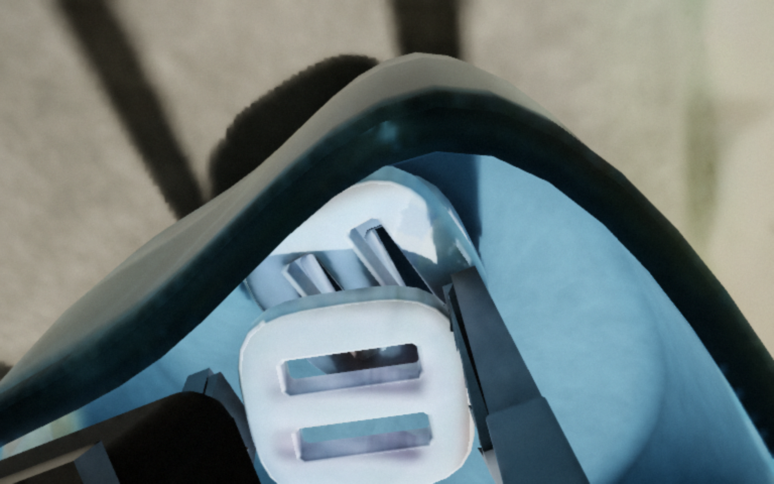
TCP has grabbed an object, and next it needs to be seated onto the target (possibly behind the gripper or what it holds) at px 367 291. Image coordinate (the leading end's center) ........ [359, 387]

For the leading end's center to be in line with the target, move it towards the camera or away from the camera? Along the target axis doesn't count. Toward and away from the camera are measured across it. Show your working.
Leading end at [359, 387], target at [367, 291]
Gap along the axis ≈ 5.8 mm
Pushed straight on, it lands at [361, 365]
Its miss has a component of 74.2 px away from the camera
Scale that way ≈ 4.33 px/mm
Offset = 74.2 / 4.33 = 17.1 mm
Answer: towards

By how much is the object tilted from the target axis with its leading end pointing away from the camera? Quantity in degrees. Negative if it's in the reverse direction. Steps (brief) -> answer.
If it were straight, the object would be seen about 43° from end-on
It's seen about 29° from end-on
Its tail end leans 43 - 29 = 14° towards the camera, so its leading end points away from the camera
Answer: +14

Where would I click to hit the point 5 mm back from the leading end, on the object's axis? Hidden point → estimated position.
[357, 400]

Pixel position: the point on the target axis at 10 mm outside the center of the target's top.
[363, 326]

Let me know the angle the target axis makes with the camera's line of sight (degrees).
35°

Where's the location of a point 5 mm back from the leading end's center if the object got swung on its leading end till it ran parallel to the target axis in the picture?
[357, 406]

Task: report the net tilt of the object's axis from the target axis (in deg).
14°
